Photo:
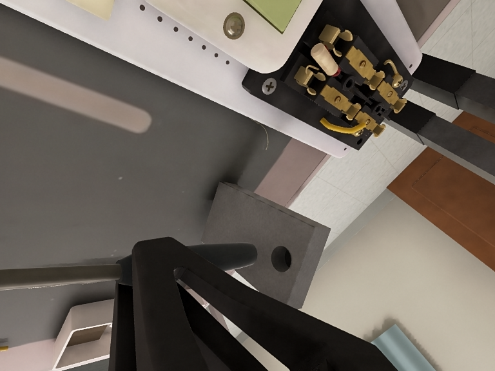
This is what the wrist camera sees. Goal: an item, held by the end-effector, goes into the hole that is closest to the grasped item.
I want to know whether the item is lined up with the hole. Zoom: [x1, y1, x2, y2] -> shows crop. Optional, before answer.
[200, 210, 320, 330]
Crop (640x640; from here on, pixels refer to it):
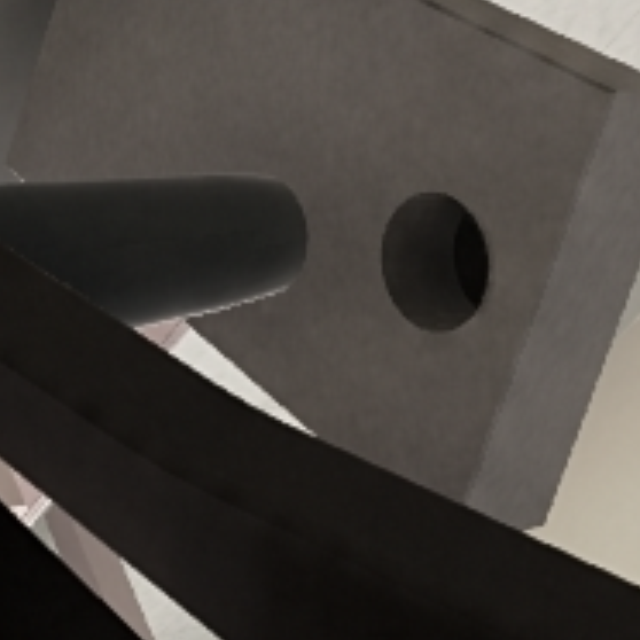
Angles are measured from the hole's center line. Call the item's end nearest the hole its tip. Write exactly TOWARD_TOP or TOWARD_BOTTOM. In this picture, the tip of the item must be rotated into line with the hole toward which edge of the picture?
TOWARD_BOTTOM
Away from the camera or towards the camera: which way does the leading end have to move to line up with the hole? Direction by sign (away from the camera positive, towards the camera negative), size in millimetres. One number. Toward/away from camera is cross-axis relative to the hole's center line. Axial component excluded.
-1.9
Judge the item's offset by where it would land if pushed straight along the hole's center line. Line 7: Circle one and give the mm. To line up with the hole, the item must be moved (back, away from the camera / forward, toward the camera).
Forward, toward the camera, 1.9 mm
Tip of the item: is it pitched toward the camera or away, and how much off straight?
Away, 3°
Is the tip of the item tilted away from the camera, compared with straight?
Yes
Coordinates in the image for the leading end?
[277, 232]
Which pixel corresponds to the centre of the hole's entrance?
[433, 261]
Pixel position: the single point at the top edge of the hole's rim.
[427, 191]
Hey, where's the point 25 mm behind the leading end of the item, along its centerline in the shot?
[74, 256]
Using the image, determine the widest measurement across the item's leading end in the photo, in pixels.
106 px
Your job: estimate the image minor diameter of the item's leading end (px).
77 px
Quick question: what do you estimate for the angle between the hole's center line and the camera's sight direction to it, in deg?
38 degrees
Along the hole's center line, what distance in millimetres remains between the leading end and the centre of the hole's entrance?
20.8 mm
